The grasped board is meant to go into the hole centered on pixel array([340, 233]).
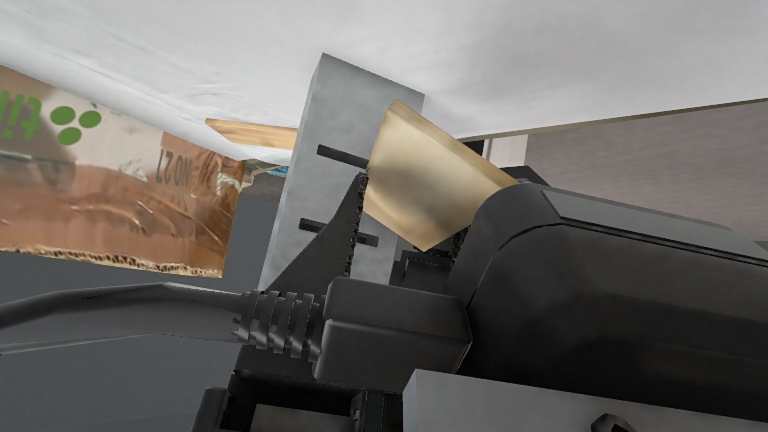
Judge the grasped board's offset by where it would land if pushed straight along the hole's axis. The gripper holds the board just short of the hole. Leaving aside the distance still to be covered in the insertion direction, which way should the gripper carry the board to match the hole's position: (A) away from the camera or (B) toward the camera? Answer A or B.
B

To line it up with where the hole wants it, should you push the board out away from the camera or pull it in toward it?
Pull in

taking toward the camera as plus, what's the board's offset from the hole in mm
-24.6 mm

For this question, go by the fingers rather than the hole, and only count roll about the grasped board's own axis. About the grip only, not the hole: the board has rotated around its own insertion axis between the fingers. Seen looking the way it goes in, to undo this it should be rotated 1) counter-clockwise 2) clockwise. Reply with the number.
1

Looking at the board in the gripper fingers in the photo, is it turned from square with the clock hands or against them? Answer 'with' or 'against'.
with

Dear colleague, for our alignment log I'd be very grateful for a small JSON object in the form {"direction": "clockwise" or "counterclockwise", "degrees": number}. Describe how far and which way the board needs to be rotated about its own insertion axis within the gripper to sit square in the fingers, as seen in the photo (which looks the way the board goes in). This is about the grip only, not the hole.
{"direction": "counterclockwise", "degrees": 23.2}

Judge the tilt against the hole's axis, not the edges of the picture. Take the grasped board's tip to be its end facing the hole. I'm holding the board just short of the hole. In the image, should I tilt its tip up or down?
Up

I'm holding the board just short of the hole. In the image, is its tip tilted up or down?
Down

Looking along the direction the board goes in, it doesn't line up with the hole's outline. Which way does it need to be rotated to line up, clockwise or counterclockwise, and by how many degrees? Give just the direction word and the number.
counterclockwise 23.2

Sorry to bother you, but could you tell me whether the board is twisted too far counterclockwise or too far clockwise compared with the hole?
Clockwise

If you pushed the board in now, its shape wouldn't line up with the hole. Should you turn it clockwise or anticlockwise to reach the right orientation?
Turn it anticlockwise.

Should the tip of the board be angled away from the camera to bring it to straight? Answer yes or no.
no

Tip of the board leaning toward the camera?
No
